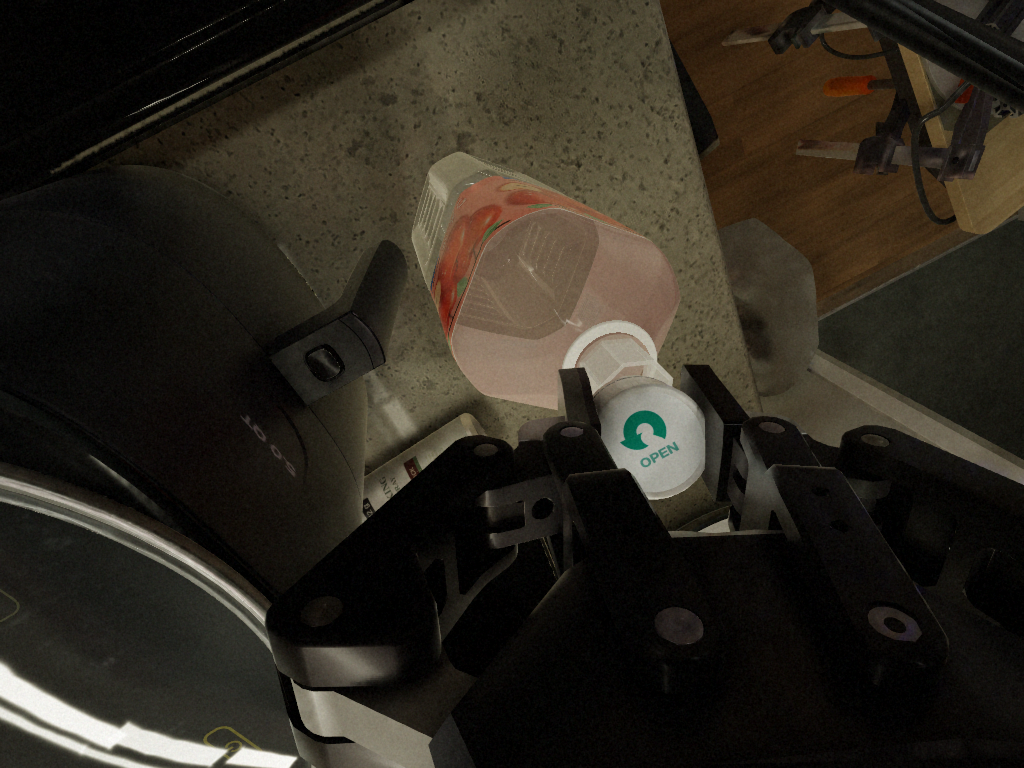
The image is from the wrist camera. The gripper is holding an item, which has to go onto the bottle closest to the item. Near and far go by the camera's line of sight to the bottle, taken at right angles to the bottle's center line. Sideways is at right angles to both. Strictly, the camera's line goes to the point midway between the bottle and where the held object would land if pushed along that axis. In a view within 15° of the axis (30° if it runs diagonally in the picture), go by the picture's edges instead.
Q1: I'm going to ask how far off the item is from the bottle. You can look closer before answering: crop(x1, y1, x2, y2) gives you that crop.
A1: crop(530, 310, 730, 510)
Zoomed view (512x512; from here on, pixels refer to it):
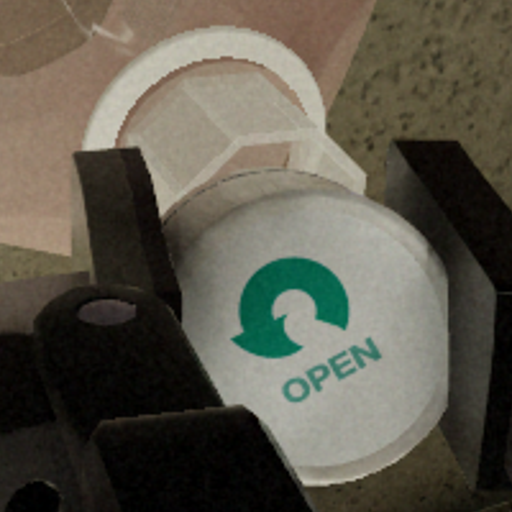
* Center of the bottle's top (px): (269, 223)
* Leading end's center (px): (267, 305)
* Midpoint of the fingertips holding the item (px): (257, 226)
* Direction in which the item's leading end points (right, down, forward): [0.03, -0.10, 0.99]
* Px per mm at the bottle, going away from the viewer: 6.9
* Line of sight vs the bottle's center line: 37°
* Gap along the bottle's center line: 9 mm
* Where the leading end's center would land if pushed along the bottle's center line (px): (235, 267)
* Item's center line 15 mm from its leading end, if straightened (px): (327, 378)
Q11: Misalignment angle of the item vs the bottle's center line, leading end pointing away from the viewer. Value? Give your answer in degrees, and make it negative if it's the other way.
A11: 25
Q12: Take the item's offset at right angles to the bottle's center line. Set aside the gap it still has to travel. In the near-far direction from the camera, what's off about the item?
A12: It's too far from the camera.
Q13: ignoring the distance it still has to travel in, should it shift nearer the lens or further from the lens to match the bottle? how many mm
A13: nearer the lens, 2 mm
